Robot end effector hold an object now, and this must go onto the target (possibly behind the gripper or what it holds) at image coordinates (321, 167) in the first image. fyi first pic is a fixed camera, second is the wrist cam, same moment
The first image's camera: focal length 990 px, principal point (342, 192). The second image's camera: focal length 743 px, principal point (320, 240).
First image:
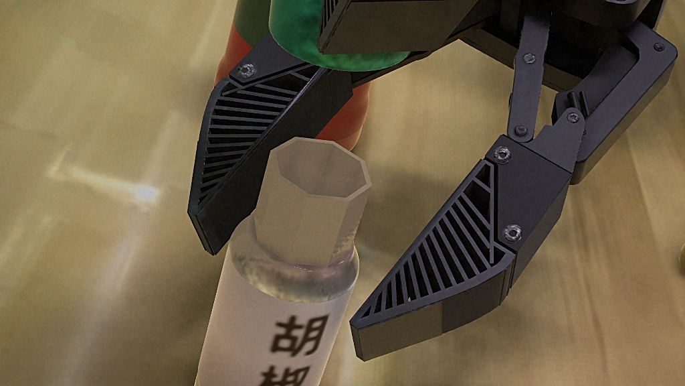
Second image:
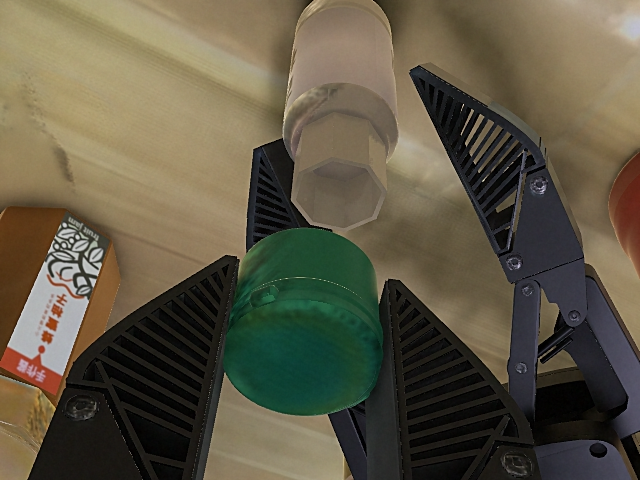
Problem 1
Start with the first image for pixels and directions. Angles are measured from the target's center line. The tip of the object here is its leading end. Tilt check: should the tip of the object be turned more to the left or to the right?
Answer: left
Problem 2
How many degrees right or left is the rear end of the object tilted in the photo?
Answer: 6° left.
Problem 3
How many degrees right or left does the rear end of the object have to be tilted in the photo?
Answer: 6° right.
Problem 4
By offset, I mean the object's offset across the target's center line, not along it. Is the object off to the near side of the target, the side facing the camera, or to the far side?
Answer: near
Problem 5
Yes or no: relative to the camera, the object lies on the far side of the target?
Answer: No
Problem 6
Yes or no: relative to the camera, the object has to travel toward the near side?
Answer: No
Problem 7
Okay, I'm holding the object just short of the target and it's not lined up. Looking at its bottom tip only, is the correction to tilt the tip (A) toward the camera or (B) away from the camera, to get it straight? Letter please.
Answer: A
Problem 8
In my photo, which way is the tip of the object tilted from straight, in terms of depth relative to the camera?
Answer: Away from the camera
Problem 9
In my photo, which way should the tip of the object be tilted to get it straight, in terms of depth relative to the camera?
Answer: Toward the camera
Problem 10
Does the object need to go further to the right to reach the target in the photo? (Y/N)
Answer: Y
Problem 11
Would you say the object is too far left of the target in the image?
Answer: Yes
